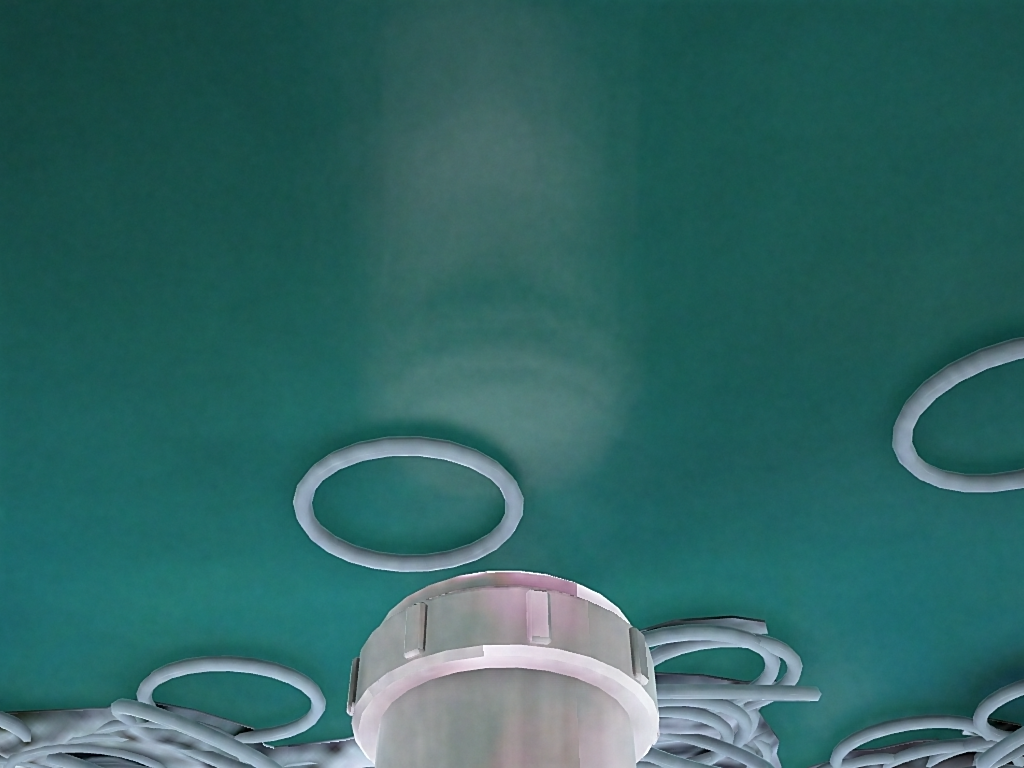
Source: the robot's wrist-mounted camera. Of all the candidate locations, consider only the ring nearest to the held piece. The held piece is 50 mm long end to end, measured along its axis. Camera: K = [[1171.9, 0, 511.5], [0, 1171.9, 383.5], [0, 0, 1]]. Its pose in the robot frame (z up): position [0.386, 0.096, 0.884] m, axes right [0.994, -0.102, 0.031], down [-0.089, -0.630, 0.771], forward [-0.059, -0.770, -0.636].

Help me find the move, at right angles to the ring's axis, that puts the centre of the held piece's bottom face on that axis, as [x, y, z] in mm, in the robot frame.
[-9.2, 7.2, 0.0]
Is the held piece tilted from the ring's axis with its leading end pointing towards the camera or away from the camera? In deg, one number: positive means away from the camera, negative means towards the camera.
6.1
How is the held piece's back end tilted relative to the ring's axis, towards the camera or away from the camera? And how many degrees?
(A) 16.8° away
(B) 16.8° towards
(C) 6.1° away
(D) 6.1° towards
D
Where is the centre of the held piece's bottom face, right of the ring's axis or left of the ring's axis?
Right
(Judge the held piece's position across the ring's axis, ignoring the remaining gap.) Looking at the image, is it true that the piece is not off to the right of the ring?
No
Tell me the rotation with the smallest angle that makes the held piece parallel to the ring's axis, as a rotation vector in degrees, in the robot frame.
[6, 1, 0]
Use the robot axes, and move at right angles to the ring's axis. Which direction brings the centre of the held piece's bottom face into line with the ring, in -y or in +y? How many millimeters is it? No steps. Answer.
7.2 mm +y
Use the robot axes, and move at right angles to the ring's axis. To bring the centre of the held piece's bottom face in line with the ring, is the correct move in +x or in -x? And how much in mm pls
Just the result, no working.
9.2 mm -x
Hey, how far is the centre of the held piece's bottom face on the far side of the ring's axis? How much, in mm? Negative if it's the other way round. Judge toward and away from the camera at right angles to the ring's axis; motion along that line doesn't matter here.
5.9
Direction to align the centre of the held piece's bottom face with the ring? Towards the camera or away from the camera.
Towards
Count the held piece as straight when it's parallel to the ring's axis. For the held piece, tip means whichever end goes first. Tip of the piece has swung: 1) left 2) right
2
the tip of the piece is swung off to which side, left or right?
right
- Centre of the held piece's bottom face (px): (505, 643)
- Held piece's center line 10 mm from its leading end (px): (505, 731)
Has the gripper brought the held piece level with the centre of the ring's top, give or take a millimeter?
No
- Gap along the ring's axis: 12.0 mm
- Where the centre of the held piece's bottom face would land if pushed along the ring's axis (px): (502, 543)
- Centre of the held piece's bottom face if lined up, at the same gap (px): (405, 617)
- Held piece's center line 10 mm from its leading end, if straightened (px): (508, 736)
